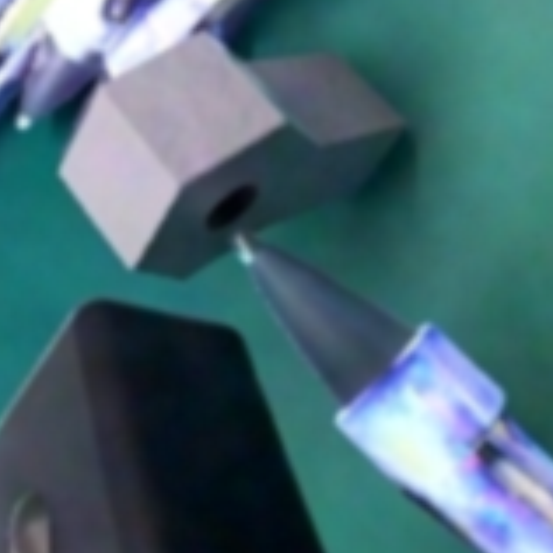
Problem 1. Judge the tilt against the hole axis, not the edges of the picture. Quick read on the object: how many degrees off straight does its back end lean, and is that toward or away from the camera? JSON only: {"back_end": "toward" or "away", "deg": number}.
{"back_end": "away", "deg": 10.7}
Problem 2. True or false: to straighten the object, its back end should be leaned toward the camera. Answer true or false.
true
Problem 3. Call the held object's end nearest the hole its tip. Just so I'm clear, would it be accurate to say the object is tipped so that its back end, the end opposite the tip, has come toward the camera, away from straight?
No
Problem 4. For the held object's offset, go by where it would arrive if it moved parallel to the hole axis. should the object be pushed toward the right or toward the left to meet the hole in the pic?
toward the right
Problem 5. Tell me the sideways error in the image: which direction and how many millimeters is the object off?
Left, 2.4 mm
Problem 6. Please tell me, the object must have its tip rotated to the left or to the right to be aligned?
To the right.
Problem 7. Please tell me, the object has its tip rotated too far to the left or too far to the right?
Too far to the left.
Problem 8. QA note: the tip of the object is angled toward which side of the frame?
Left
